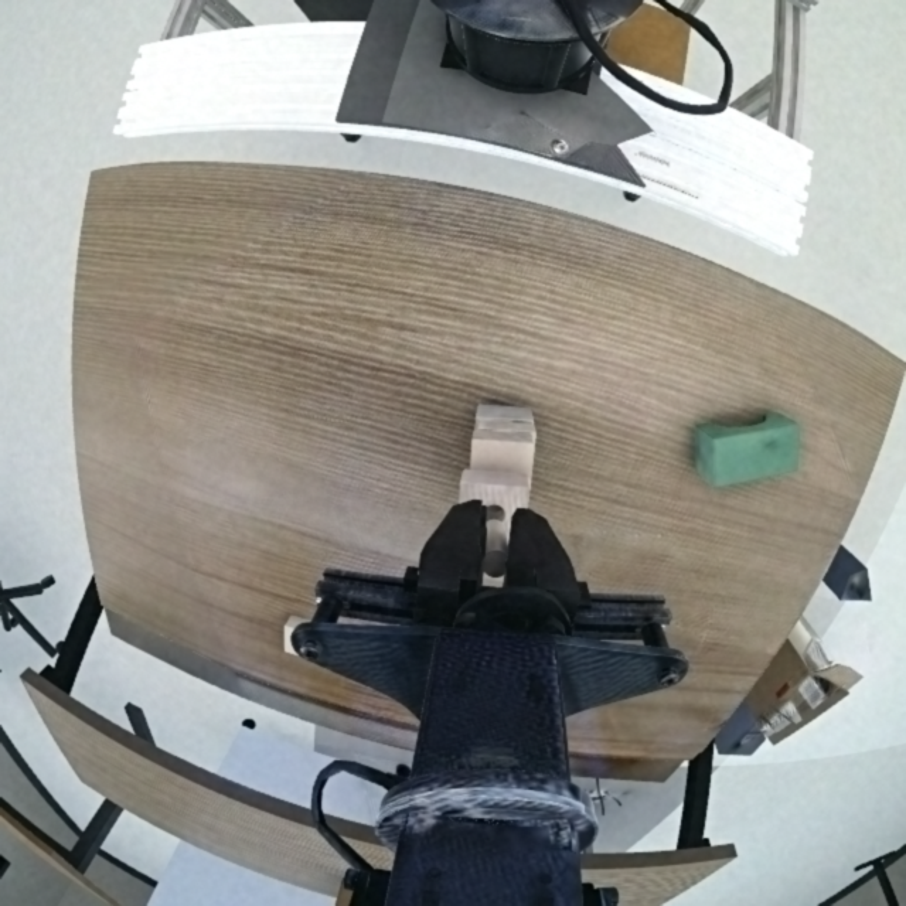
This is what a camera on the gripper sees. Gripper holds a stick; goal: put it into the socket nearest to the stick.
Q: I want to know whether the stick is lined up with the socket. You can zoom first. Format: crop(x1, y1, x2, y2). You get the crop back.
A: crop(420, 460, 570, 610)
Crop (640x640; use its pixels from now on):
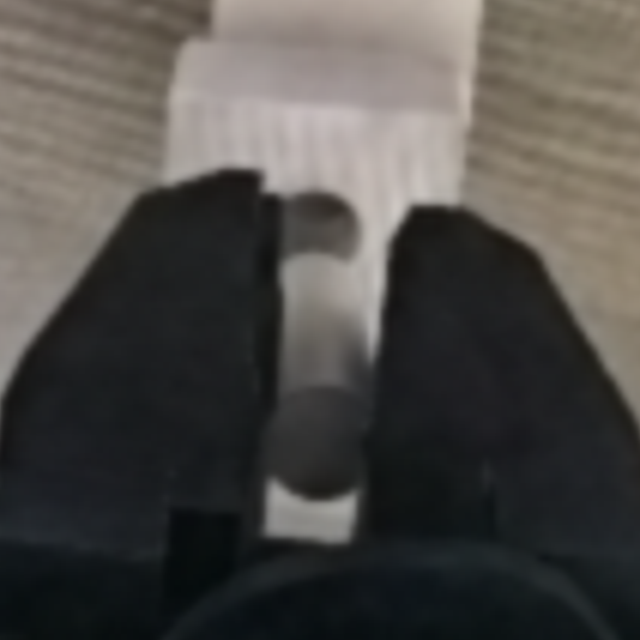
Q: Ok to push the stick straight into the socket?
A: No. Tilt the stick's tail end 15° further from the camera, pivoting on its leading end. Then guide it straight in.
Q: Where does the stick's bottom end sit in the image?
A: [313, 297]
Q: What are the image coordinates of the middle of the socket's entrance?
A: [313, 235]
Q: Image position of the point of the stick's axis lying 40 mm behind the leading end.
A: [320, 414]
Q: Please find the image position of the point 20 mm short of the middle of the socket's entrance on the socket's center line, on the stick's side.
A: [309, 330]
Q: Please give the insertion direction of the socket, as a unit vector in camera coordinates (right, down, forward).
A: [0.10, -0.33, 0.94]
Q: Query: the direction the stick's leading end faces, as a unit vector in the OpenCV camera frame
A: [0.07, -0.07, 1.00]
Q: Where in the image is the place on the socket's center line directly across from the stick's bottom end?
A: [311, 295]
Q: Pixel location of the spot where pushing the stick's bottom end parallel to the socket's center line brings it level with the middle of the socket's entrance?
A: [316, 236]
